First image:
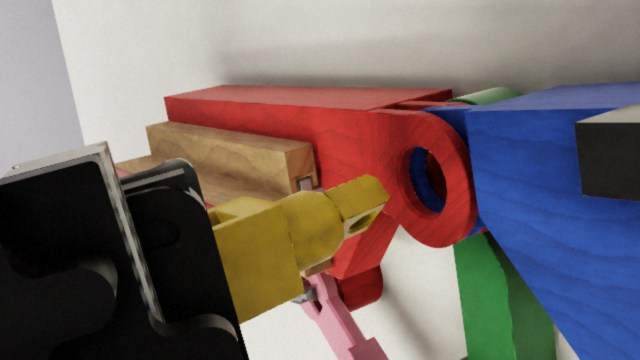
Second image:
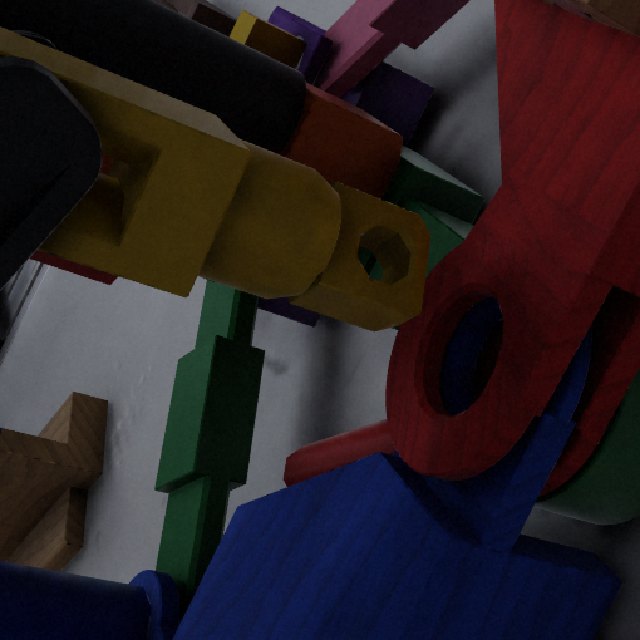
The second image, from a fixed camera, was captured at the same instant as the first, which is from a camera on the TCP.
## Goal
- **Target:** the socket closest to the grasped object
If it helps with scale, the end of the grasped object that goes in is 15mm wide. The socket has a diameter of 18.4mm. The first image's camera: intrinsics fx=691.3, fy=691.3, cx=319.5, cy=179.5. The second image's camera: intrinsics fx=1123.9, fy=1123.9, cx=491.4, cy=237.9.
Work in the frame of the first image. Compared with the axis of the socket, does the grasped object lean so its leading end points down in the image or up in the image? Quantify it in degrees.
up, 4°
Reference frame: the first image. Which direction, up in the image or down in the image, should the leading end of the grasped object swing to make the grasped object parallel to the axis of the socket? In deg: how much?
down, 4°
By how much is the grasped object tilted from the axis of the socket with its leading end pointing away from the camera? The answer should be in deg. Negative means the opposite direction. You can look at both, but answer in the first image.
1
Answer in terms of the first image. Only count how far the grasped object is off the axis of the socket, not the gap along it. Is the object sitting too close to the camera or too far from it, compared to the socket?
Too far
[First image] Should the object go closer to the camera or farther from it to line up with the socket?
Closer
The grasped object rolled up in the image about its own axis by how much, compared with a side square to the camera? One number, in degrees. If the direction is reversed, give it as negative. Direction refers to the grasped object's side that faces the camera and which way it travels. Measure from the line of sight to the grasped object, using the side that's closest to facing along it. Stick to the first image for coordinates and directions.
19
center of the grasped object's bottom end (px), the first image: (375, 198)
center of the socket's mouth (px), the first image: (420, 182)
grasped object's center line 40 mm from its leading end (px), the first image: (242, 256)
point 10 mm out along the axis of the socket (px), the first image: (389, 192)
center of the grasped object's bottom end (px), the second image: (415, 280)
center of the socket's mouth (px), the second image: (457, 350)
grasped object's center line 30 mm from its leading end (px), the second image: (213, 205)
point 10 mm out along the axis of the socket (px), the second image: (399, 329)
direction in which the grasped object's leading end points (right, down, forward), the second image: [0.81, 0.33, 0.48]
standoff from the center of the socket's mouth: 10 mm
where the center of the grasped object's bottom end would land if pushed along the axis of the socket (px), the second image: (471, 301)
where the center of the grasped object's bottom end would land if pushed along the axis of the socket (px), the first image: (405, 188)
